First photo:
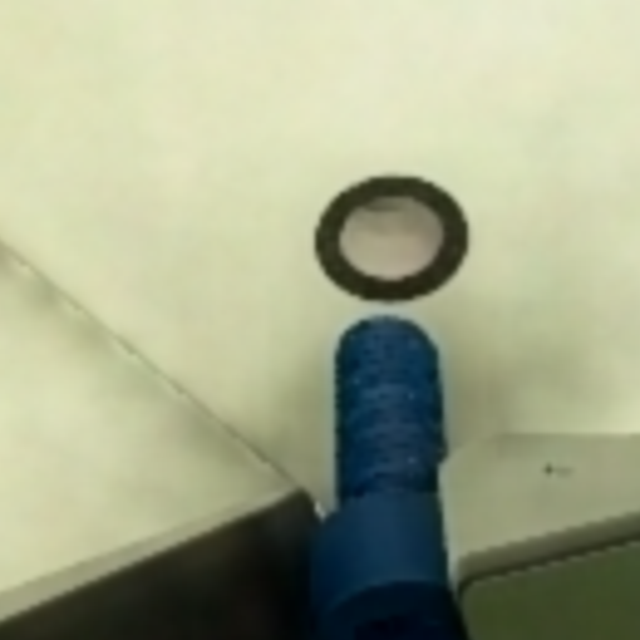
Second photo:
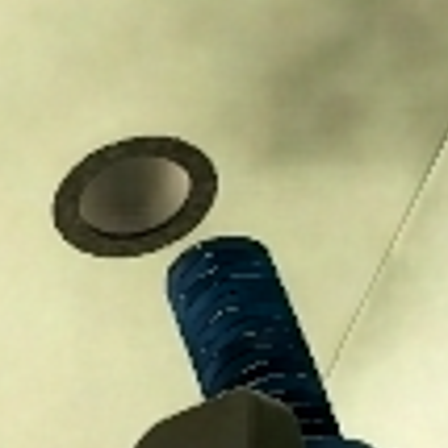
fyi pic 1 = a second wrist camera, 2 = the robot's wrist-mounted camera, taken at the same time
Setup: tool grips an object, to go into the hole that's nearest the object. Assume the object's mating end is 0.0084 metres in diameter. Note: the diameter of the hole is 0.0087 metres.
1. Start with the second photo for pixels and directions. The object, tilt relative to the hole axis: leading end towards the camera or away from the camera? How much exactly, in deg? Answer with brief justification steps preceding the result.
If it were straight, the object would be seen about 49° from end-on
It's seen about 50° from end-on
Its rear end leans 50 - 49 = 1° away from the camera, so its leading end points towards the camera
Final answer: Towards, 1°
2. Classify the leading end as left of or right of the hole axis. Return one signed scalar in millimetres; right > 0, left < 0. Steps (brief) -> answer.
Leading end at [216, 269], hole at [135, 198]
Gap along the axis ≈ 9.7 mm
Pushed straight in, it lands at [185, 180]
Its miss has a component of 52.6 px right
Scale that way ≈ 13.03 px/mm
Offset = 52.6 / 13.03 = 4.0 mm
Final answer: 4.0
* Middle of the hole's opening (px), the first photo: [392, 240]
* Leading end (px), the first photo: [386, 355]
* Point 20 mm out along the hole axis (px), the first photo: [410, 407]
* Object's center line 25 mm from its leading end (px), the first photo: [405, 607]
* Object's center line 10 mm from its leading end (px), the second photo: [253, 372]
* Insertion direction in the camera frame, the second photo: [-0.27, -0.62, 0.74]
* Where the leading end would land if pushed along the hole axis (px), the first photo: [379, 278]
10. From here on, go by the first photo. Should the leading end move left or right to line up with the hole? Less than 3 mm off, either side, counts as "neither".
neither
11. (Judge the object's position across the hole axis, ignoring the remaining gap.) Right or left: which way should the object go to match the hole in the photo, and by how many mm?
Right, 1.4 mm
